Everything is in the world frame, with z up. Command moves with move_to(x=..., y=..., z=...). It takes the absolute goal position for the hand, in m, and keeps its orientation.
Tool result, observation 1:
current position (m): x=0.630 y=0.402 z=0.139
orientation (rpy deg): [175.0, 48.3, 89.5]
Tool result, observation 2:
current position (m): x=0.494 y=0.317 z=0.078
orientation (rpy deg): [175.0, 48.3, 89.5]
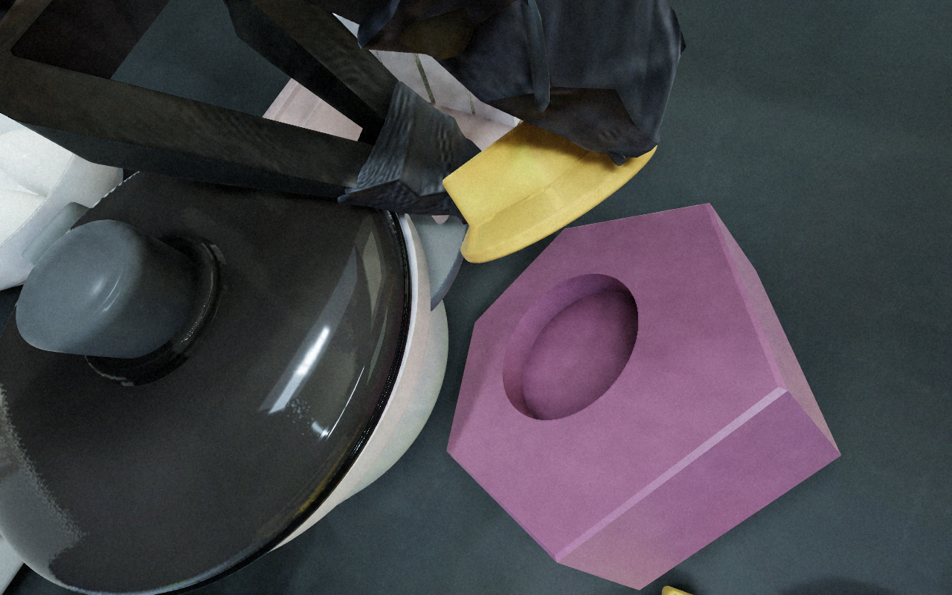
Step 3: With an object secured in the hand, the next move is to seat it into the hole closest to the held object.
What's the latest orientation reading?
[175.0, 48.3, 89.5]

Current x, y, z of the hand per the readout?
x=0.494 y=0.317 z=0.078

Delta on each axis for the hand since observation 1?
x=-0.136 y=-0.085 z=-0.061

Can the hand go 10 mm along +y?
move_to(x=0.494, y=0.327, z=0.078)
